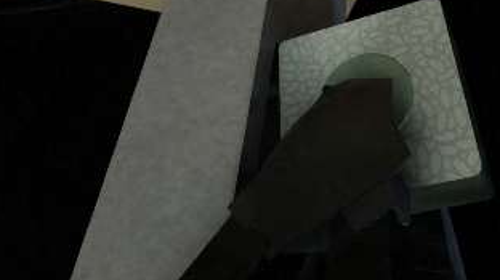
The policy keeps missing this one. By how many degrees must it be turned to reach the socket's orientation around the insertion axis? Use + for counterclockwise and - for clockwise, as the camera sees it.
-7°
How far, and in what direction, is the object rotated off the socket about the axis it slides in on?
7 degrees counterclockwise
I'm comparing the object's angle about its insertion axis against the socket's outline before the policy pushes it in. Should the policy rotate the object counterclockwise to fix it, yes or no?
No.
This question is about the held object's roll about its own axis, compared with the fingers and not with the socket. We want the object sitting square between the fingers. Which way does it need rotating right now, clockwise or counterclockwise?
It needs rotating clockwise, by 2°.
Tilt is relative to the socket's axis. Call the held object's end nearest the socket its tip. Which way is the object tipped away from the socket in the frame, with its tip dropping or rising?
dropping
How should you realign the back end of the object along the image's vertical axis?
Tilt it down
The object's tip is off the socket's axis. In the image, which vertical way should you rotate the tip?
Up
